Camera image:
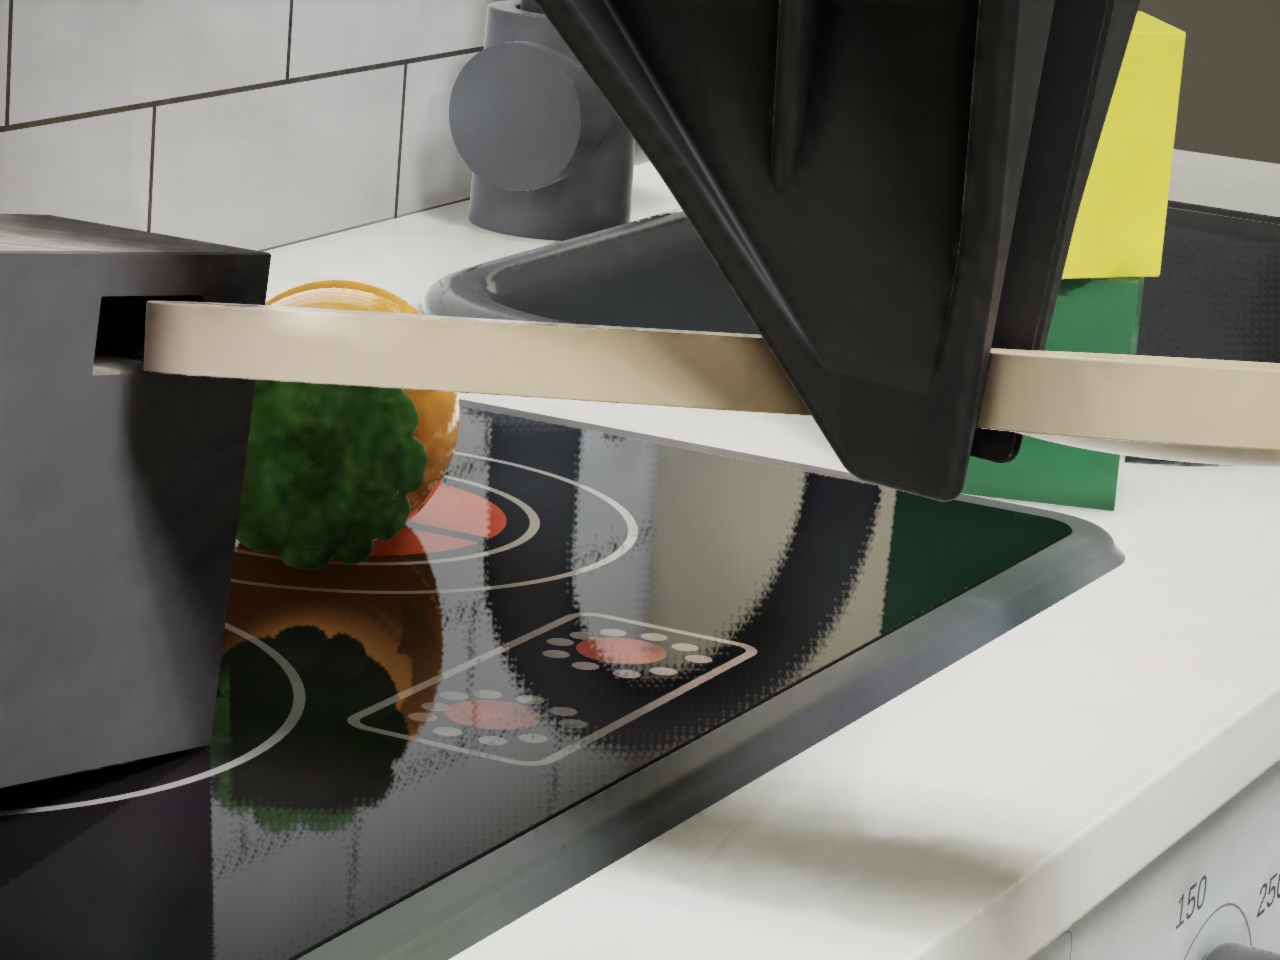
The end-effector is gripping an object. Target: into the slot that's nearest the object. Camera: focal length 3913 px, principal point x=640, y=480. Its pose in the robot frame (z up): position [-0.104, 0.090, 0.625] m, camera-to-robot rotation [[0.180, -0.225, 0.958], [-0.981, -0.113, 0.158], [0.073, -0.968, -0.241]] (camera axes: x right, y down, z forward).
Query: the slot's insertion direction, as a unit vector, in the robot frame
[0.28, 0.96, 0.00]

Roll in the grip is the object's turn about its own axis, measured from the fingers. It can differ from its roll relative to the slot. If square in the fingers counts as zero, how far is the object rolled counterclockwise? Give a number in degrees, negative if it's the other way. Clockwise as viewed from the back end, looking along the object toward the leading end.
-9

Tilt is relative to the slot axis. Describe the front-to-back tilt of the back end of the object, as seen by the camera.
Leaning away from the camera

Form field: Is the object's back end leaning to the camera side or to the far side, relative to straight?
The back end leans 3° to the far side.

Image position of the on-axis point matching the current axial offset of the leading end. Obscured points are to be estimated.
x=155, y=335

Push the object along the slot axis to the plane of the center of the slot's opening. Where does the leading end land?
x=148, y=333

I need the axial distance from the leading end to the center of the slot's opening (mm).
0.9

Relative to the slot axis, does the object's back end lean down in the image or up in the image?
Up

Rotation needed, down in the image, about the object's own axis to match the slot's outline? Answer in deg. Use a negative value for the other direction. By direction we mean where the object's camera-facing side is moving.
1

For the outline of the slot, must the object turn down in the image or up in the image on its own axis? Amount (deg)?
1° down

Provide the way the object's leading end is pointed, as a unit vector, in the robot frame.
[0.20, 0.98, -0.09]

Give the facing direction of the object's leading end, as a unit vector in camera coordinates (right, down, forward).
[-0.93, -0.07, 0.36]

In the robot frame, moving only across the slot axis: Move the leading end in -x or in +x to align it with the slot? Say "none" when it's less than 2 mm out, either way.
none

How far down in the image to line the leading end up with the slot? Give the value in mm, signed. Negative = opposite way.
0.1

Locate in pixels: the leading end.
x=155, y=335

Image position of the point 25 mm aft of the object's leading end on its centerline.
x=351, y=347
